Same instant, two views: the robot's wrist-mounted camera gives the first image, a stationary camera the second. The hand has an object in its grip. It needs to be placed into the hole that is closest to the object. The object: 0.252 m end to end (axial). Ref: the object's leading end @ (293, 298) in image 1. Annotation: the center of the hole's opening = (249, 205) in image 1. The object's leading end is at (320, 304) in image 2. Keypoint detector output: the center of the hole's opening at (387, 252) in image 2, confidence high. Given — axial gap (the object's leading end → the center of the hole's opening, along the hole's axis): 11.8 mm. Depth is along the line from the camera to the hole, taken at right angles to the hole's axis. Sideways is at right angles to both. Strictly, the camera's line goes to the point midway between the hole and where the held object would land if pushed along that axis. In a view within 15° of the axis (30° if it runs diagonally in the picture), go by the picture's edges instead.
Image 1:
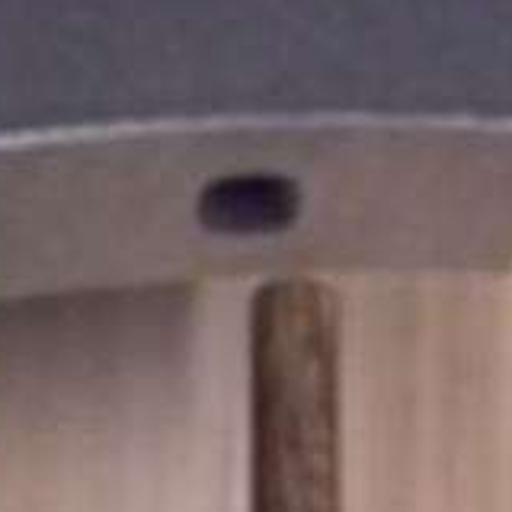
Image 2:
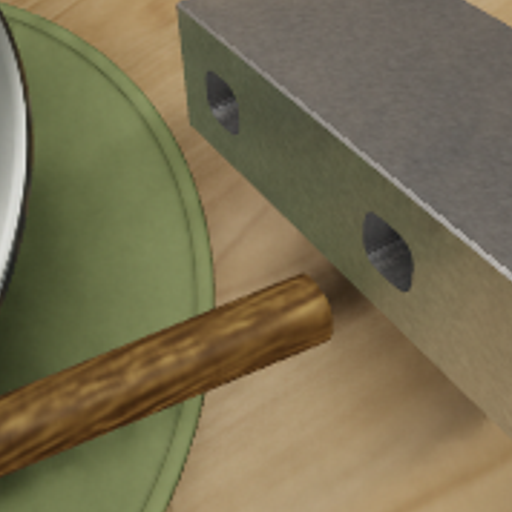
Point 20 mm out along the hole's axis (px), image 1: (277, 375)
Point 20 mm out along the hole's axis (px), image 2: (249, 325)
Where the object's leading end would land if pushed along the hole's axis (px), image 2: (399, 261)
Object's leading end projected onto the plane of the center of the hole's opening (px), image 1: (276, 202)

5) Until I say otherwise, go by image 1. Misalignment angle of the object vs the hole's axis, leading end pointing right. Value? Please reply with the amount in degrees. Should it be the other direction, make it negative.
6.9

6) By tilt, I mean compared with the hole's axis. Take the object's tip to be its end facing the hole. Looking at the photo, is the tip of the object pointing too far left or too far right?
It's pointing too far right.

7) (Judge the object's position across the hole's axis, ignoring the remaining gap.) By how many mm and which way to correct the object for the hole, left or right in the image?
2 mm left

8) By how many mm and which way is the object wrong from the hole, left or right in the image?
2 mm right

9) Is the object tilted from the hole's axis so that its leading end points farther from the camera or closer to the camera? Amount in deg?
Farther, 1.2 degrees

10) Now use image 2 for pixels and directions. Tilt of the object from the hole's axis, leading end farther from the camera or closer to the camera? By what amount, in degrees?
Closer, 4.2 degrees

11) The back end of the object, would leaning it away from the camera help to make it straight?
No

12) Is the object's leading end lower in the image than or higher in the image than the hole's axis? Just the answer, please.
Lower

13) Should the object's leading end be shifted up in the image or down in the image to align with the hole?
Up
